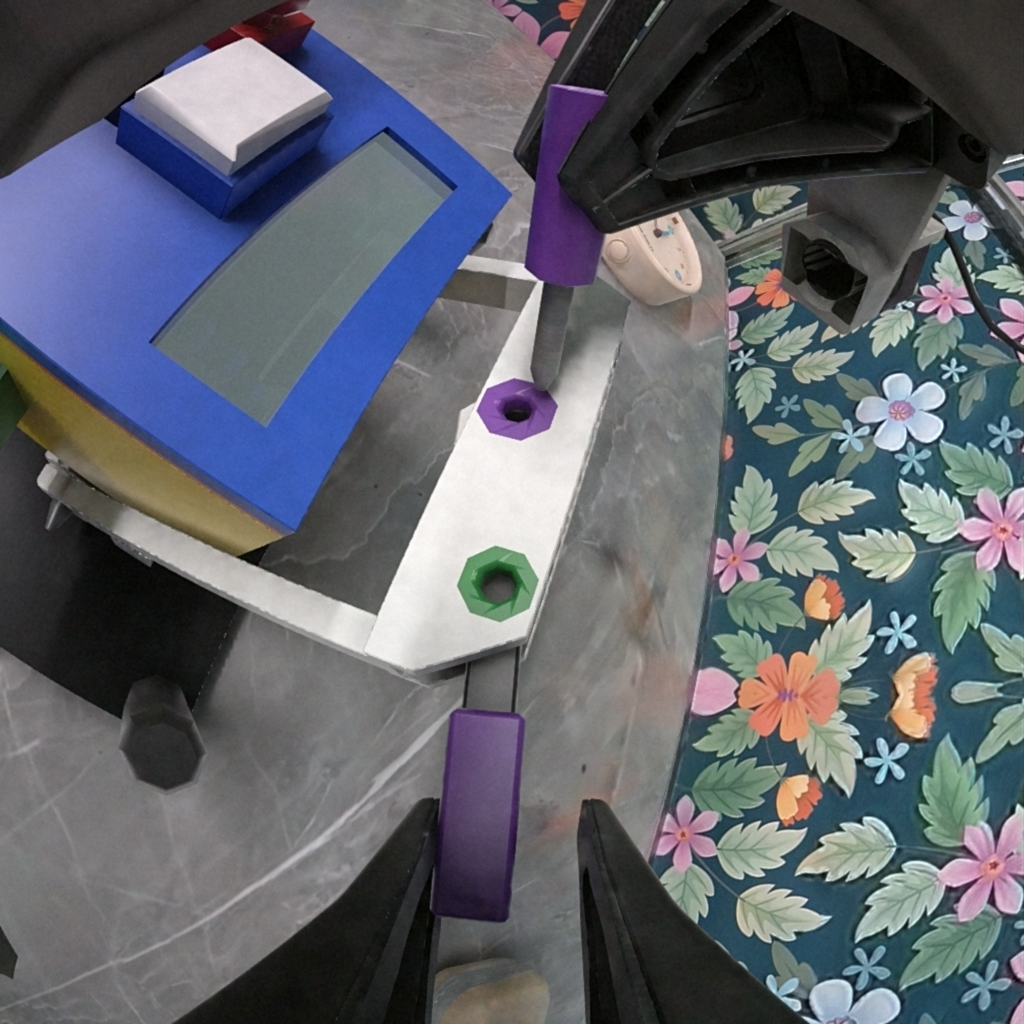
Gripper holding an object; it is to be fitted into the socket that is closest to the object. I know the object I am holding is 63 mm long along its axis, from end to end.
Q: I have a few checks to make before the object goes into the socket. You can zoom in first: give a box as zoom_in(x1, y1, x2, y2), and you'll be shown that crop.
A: zoom_in(450, 270, 640, 460)
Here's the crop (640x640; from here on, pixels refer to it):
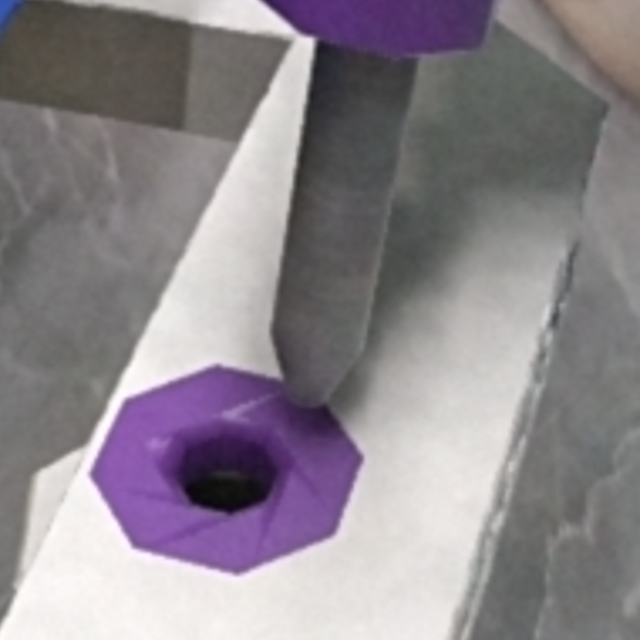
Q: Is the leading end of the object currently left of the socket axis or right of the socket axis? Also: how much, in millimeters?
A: right, 5.1 mm
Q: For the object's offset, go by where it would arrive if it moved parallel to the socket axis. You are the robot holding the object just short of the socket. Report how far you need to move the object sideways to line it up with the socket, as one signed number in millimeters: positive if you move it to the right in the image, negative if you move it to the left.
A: -5.1 mm
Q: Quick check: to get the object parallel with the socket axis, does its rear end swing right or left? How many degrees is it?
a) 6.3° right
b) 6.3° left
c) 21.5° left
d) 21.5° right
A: b
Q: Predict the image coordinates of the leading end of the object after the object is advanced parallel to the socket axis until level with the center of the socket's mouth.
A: (304, 439)
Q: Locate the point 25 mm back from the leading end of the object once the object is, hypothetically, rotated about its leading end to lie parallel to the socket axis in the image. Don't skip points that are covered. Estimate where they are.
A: (318, 96)
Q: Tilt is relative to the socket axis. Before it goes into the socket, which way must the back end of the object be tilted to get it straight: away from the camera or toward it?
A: The back end must be tilted 11.1° toward the camera.
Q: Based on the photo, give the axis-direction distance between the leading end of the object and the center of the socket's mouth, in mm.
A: 4.1 mm
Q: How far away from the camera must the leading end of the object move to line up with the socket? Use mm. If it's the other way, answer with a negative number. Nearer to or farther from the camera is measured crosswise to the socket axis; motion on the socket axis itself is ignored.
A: -2.4
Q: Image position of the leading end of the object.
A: (305, 398)
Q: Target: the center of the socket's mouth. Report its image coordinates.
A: (226, 464)
